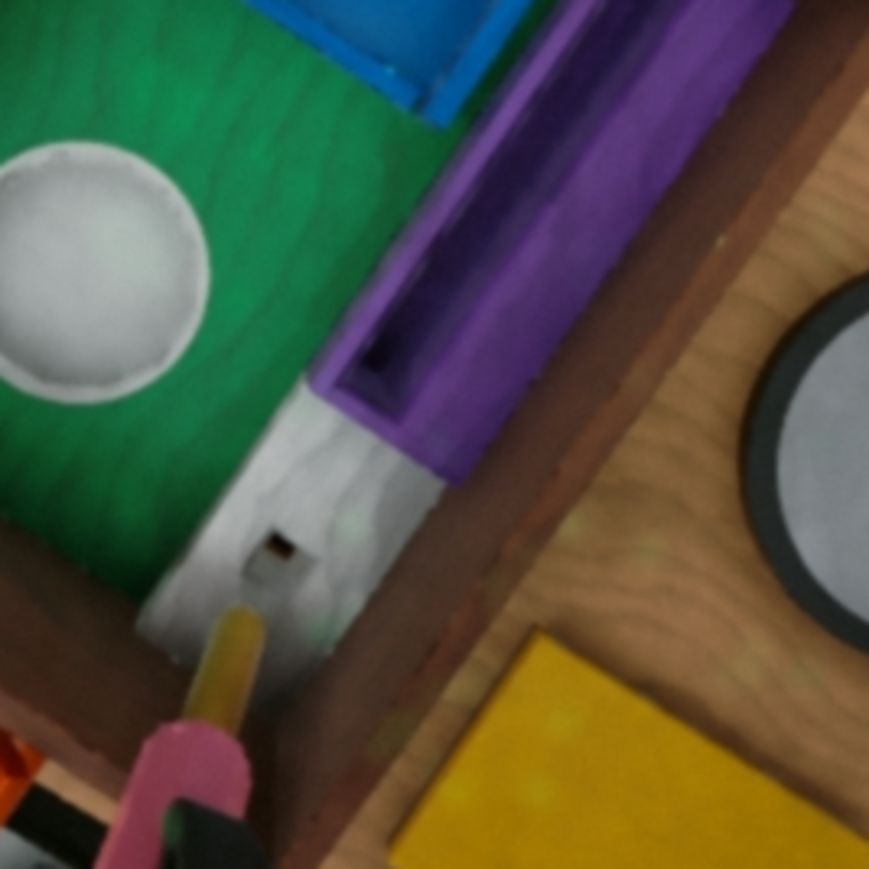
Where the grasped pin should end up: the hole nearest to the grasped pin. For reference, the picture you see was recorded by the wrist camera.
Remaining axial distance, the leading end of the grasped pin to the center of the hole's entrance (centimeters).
2.19 cm
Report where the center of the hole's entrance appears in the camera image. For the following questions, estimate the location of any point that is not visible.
(281, 566)
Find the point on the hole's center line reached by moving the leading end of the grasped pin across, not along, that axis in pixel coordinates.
(280, 623)
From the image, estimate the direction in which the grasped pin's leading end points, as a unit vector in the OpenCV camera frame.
[0.16, -0.24, 0.96]
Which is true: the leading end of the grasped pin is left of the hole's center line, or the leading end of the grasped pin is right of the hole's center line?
Left
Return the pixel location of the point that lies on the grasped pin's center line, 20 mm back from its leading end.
(213, 713)
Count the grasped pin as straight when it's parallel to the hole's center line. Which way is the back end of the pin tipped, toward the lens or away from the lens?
Away from the lens
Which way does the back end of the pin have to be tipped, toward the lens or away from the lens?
Toward the lens
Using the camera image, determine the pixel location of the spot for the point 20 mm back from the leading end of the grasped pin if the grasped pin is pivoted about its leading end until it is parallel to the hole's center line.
(238, 684)
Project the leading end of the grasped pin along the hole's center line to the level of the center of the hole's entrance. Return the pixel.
(249, 560)
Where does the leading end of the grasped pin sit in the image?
(244, 617)
